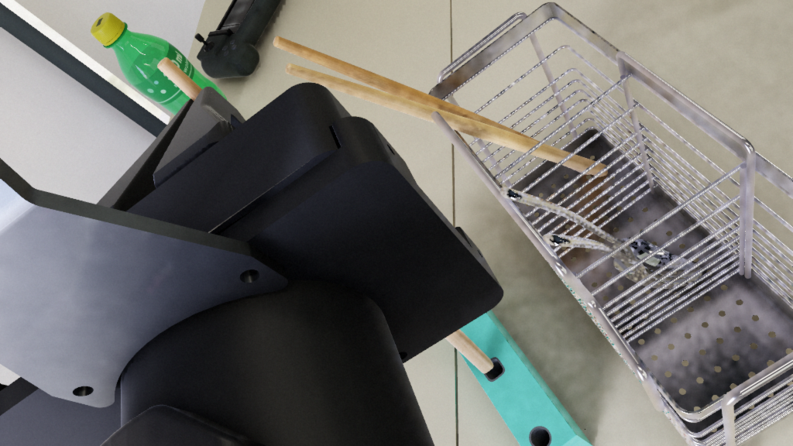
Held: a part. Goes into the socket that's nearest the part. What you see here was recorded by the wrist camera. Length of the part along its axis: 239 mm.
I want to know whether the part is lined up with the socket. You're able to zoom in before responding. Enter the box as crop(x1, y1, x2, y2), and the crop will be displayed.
crop(440, 310, 540, 410)
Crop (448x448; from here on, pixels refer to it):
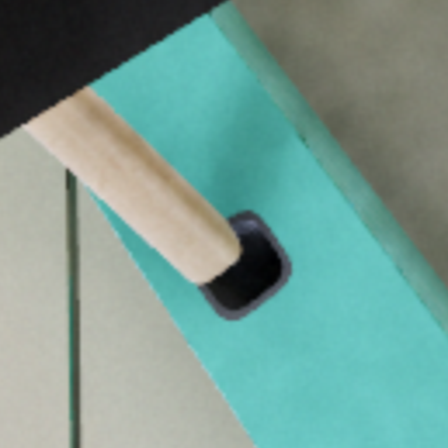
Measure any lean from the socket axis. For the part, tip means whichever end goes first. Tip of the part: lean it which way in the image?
Left
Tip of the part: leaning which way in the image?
Right
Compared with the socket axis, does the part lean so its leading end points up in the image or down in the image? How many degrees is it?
9 degrees down
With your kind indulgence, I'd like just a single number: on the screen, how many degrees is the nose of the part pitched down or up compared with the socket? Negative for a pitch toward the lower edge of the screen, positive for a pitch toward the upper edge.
-9°
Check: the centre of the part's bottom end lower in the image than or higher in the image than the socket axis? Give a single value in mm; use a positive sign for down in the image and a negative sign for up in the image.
-1.5
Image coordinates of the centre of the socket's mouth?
(238, 265)
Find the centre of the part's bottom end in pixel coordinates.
(208, 249)
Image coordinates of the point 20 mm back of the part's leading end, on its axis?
(141, 187)
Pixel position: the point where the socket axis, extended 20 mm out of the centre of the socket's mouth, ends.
(183, 226)
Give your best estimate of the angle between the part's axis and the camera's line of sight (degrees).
34
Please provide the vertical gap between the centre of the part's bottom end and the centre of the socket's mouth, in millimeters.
3.7
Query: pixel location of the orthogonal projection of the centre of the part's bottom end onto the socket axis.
(229, 258)
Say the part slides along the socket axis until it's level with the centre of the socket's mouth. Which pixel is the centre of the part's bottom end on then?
(218, 256)
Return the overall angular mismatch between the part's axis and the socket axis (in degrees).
10
